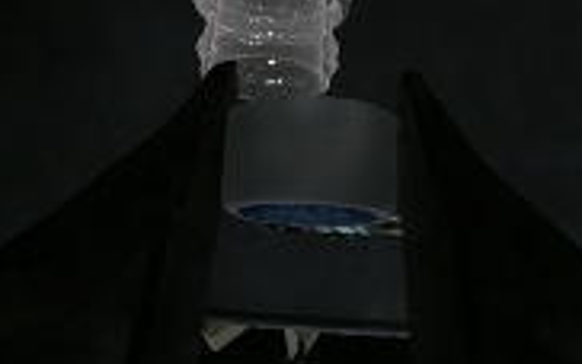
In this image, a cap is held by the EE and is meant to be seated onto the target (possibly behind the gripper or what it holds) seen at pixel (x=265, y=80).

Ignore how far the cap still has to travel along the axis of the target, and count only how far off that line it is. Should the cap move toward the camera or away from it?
away
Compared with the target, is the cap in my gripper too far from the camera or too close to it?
It's too close to the camera.
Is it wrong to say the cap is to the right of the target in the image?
No
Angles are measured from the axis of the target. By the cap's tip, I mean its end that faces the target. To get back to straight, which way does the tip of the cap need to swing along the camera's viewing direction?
Away from the camera
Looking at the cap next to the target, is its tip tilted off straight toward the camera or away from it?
Its tip is tilted off toward the camera.
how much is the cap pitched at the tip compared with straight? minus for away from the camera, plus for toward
+4°
